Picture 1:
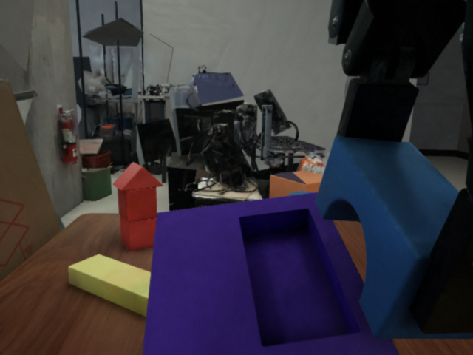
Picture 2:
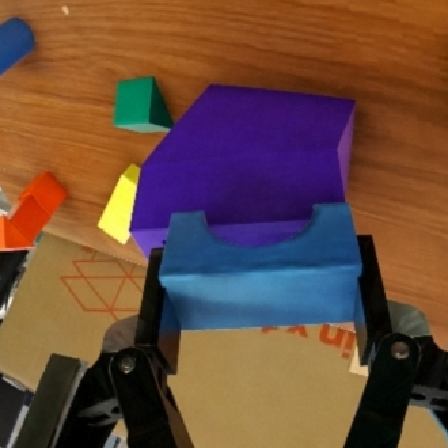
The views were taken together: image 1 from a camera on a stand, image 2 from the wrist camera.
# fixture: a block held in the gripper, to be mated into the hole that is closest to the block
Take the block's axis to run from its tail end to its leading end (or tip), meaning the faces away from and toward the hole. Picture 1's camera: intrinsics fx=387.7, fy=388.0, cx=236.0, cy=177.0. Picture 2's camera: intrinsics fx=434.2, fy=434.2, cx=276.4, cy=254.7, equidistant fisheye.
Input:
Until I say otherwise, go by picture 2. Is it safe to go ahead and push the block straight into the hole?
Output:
Not yet. Swing the block's tail end 13° away from the camera, pivoting on its leading end. Shift the block 8.4 mm left and 28.9 mm away from the camera. Then guide it straight in.
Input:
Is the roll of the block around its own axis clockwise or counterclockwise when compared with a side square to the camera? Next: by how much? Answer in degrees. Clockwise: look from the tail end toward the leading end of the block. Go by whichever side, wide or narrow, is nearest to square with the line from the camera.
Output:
5° counterclockwise
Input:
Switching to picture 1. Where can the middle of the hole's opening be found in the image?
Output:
(289,264)
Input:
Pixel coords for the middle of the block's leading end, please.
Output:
(379,258)
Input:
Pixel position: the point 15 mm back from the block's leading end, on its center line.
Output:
(396,223)
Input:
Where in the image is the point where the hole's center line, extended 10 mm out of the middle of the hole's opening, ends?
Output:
(289,244)
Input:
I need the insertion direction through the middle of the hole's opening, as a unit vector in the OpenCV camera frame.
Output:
[0.08, 0.83, 0.55]
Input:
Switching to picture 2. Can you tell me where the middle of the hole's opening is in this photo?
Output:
(241,254)
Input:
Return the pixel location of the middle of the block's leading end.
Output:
(262,236)
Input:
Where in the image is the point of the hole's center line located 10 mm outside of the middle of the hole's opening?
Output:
(240,275)
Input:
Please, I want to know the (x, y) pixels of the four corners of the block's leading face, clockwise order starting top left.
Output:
(171,212), (349,200), (345,259), (188,268)
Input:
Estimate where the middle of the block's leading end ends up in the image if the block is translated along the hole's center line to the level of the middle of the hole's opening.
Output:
(262,215)
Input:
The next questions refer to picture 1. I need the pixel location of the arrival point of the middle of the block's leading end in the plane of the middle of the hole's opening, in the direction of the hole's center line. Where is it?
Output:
(376,278)
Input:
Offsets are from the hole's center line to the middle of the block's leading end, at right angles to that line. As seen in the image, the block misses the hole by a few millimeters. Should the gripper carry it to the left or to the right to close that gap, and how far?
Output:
To the left, 30.1 mm
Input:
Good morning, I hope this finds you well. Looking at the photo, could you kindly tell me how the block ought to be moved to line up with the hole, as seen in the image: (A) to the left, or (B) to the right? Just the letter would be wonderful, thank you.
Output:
A
